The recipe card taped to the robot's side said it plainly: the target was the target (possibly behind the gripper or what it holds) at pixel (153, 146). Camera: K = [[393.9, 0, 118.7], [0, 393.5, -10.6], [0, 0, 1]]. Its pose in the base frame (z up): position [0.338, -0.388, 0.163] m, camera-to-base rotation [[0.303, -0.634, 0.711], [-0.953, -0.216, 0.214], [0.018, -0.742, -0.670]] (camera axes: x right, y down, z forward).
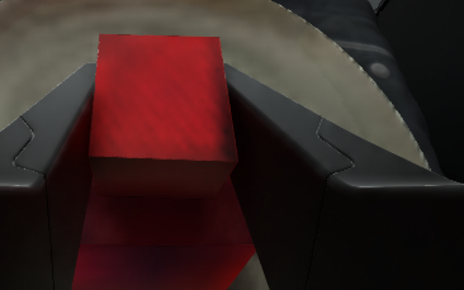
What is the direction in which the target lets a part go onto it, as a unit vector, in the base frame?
[0.00, 0.00, -1.00]
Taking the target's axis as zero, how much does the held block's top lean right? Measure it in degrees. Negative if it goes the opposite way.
0
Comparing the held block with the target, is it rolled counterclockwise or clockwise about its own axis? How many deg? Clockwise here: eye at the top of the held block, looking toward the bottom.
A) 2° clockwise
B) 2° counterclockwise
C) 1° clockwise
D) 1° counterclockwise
A
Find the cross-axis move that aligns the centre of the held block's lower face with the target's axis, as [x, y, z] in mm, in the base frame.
[0.4, -0.3, 0.0]
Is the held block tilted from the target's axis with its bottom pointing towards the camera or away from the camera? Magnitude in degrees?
Away, 7°
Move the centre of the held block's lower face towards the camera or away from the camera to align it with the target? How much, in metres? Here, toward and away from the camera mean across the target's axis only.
Away, 0.0004 m
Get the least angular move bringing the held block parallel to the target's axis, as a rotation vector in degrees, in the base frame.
[0, 7, 0]
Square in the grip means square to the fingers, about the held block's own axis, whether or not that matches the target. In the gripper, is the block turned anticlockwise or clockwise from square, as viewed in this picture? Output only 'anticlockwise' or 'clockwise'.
clockwise
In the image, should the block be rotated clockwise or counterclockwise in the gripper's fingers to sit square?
counterclockwise
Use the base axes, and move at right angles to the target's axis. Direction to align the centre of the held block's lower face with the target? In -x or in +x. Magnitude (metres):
+x, 0.0004 m
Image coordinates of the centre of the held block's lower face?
(153, 139)
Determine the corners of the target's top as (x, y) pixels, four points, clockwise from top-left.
(74, 73), (222, 74), (263, 247), (57, 246)
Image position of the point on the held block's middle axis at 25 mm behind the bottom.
(159, 99)
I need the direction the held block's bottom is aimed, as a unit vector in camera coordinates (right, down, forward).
[0.01, 0.66, 0.75]
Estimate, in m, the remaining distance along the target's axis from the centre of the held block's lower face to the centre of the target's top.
0.0043 m
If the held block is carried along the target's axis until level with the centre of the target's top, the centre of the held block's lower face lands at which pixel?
(152, 147)
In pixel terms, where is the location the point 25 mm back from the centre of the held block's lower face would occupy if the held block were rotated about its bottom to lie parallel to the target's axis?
(161, 88)
